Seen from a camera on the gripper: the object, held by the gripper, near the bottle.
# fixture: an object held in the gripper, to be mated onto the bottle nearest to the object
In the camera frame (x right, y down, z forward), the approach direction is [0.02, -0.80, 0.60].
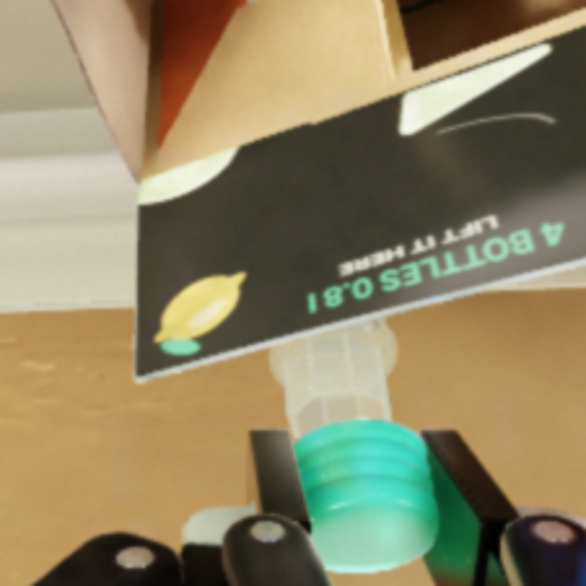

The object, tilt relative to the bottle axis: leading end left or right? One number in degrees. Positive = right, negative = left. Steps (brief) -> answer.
Leading end at (353, 458)
10 mm back along its center line: (360, 506)
If it were straight, that would be at (359, 506)
The difference has a component of 1.2 px right
At about 5.88 px/mm, that's 1.2 / 5.88 = 0.2 mm
Its back end leans asin(0.2 / 10) = 1° that way, so its leading end points left
Final answer: -1

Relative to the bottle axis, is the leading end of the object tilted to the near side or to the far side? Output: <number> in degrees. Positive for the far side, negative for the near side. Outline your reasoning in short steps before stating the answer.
If it were straight, the object would be seen about 57° from end-on
It's seen about 57° from end-on
Its back end leans 57 - 57 = 0°
Final answer: 0

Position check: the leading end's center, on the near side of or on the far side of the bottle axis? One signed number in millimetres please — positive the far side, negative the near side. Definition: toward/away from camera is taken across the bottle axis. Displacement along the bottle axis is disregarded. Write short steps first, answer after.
Leading end at (353, 458), bottle at (339, 419)
Gap along the axis ≈ 11.9 mm
Pushed straight on, it lands at (347, 405)
Its miss has a component of 13.2 px to the near side
Scale that way ≈ 3.09 px/mm
Offset = 13.2 / 3.09 = 4.3 mm
Final answer: -4.3

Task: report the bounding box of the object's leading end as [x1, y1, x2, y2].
[281, 415, 427, 496]

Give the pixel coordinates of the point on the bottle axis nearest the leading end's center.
(345, 472)
